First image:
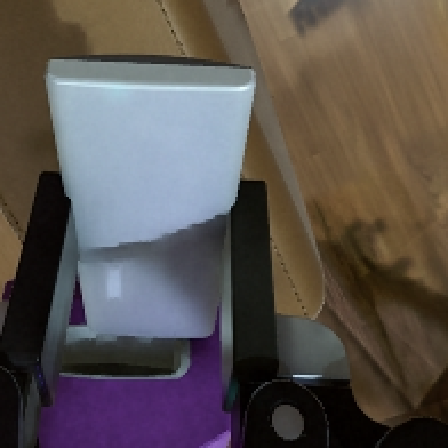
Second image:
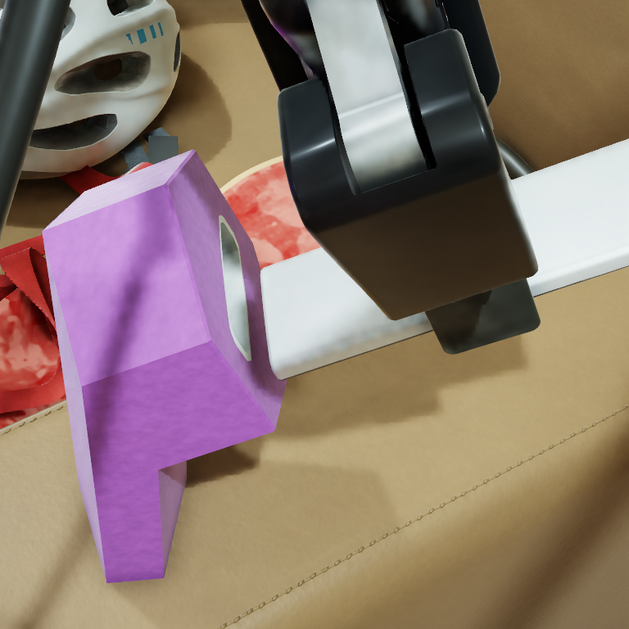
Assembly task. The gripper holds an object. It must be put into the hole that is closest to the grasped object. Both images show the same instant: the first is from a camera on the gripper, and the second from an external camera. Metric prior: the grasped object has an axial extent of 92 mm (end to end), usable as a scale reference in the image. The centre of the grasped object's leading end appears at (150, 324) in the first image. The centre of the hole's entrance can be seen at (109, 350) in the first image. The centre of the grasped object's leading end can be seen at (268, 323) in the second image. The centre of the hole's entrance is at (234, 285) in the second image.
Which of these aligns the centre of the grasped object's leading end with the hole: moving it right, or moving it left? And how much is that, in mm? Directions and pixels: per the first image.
Left, 11.2 mm
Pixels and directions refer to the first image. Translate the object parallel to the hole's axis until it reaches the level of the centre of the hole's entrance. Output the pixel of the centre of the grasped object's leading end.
(151, 333)
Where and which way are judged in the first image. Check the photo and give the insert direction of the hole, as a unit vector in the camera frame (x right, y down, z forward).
[-0.02, 0.70, 0.71]
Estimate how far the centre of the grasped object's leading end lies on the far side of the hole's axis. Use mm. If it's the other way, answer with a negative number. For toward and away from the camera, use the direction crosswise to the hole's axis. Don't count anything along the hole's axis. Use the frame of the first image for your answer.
3.2
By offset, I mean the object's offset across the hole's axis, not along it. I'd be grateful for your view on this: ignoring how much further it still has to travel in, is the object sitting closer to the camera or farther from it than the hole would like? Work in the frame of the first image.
farther
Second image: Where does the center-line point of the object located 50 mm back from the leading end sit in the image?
(474, 253)
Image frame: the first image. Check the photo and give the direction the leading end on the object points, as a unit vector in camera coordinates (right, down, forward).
[-0.03, 0.70, 0.71]
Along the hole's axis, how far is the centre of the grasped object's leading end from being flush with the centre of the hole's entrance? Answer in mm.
5.5 mm
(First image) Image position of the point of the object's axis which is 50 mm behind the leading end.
(150, 217)
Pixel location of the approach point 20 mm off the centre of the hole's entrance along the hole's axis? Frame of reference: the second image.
(313, 257)
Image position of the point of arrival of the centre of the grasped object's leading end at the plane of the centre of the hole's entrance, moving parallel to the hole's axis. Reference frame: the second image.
(246, 331)
